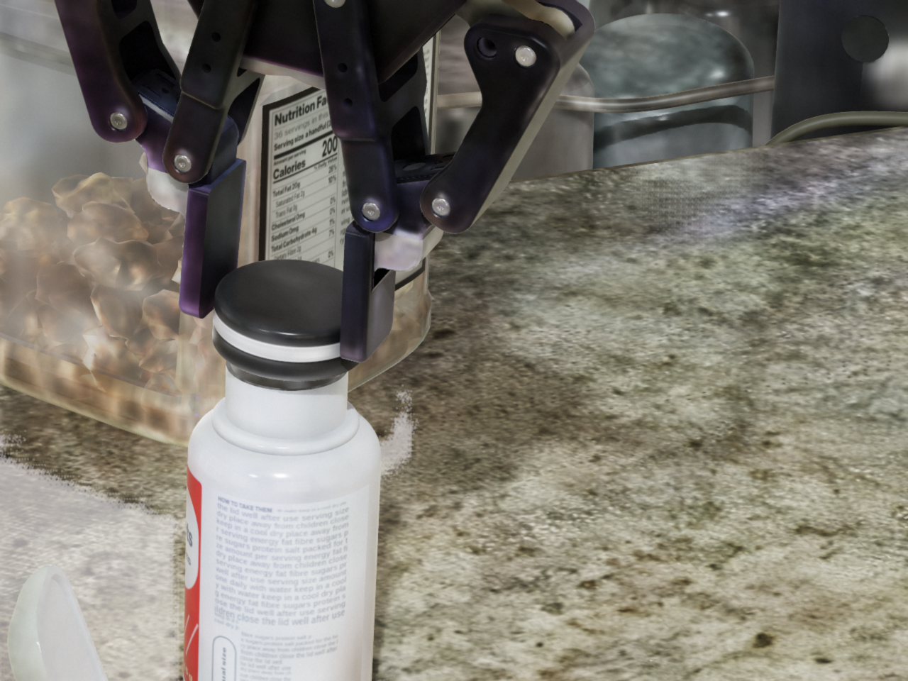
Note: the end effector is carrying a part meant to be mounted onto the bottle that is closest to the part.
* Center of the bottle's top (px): (287, 364)
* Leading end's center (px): (290, 343)
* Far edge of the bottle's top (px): (288, 338)
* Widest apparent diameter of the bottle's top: 122 px
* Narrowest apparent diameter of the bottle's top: 52 px
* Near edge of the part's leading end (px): (288, 382)
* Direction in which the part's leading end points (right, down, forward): [-0.09, 0.87, 0.49]
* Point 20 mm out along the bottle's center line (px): (289, 293)
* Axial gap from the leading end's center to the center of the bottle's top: 8.1 mm
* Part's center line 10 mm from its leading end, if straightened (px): (291, 307)
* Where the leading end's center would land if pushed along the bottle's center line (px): (289, 371)

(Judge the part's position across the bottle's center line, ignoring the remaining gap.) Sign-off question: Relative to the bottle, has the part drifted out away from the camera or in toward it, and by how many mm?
In toward the camera, 4.5 mm

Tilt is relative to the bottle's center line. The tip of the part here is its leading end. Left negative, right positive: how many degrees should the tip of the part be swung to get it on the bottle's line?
2°

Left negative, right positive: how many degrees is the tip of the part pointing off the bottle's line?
-2°

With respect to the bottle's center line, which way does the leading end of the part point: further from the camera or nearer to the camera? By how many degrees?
Further, 5°

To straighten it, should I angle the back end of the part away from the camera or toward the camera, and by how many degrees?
Away from the camera, 5 degrees
